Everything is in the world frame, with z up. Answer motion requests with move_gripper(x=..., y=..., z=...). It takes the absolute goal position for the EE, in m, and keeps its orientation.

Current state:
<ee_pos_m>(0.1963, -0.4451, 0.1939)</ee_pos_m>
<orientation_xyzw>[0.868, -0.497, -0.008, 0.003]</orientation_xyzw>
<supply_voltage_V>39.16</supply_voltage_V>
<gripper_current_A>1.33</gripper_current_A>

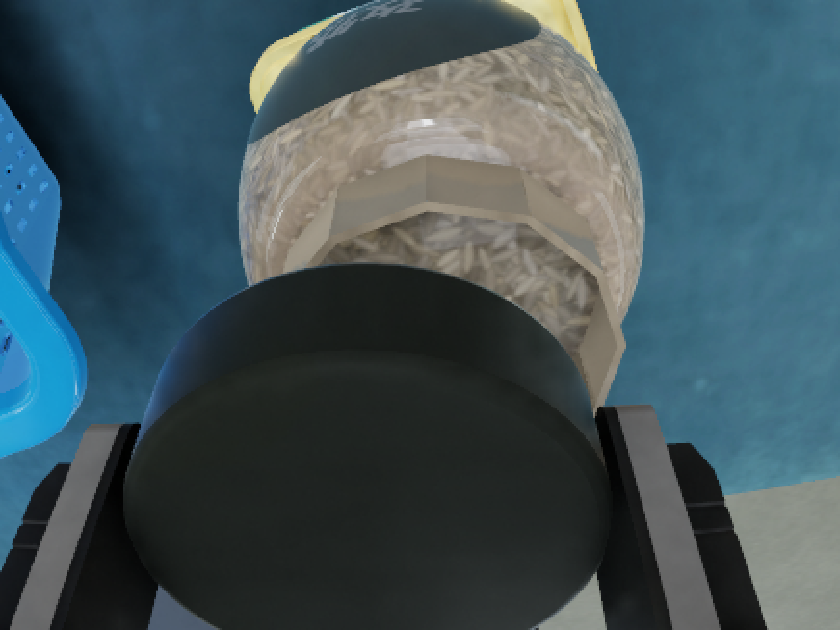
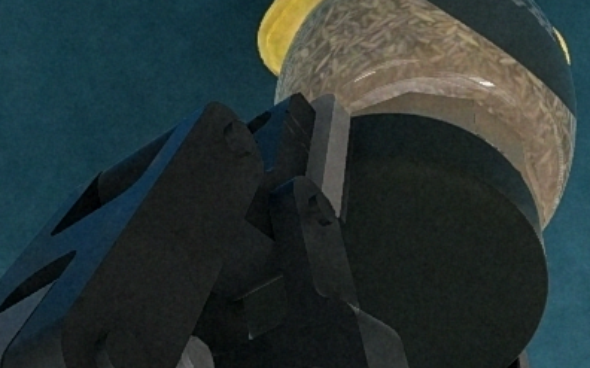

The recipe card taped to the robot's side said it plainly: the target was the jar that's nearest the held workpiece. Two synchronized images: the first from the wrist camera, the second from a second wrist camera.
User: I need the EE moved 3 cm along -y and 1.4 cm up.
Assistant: move_gripper(x=0.1963, y=-0.4751, z=0.2079)
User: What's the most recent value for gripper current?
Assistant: 1.33 A
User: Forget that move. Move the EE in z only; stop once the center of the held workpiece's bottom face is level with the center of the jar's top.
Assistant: move_gripper(x=0.1963, y=-0.4451, z=0.1770)
